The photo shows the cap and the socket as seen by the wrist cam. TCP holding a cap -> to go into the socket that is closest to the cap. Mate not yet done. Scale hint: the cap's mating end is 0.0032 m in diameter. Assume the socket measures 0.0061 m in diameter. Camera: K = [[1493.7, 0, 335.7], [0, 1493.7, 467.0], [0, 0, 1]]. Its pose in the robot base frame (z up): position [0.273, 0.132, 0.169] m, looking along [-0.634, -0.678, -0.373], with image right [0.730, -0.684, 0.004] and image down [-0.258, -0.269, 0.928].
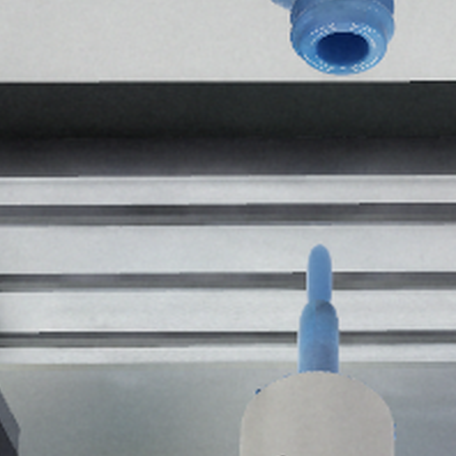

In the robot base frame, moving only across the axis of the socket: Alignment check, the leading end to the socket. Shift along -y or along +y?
+y

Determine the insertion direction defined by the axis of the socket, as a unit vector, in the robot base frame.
[0.00, 0.00, -1.00]

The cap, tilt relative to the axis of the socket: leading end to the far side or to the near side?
far side

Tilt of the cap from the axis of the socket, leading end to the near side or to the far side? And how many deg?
far side, 25°

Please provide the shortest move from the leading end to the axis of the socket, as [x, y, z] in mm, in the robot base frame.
[12.6, 9.2, 0.0]

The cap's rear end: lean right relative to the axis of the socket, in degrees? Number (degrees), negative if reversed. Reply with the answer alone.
0

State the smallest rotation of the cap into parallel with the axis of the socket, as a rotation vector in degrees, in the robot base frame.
[18, -17, 0]

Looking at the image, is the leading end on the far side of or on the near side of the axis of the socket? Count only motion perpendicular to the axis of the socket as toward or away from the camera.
far side

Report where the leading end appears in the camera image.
[319, 248]

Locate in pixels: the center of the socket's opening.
[342, 49]

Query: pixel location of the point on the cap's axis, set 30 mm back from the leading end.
[317, 404]

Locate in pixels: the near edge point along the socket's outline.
[342, 33]

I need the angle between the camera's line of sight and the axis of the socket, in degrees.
52°

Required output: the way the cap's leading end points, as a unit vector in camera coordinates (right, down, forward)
[0.00, -0.68, 0.73]

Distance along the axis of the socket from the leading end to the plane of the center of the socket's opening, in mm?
19 mm

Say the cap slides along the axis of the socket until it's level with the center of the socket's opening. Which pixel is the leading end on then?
[319, 124]
